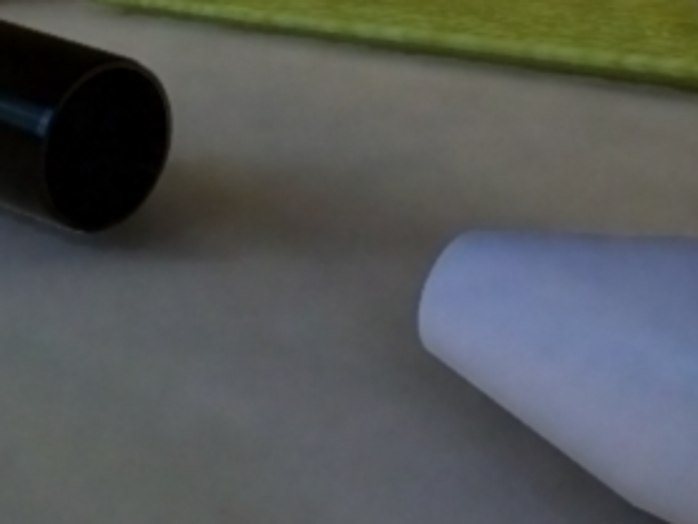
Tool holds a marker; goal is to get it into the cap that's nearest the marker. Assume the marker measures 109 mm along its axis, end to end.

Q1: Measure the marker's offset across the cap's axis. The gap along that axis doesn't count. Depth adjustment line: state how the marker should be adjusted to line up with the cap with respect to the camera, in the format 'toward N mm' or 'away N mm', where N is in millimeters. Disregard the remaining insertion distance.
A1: toward 1.4 mm
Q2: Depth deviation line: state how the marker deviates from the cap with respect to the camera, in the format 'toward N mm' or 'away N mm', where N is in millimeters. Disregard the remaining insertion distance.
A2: away 1.4 mm
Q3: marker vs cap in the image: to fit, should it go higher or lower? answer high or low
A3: high
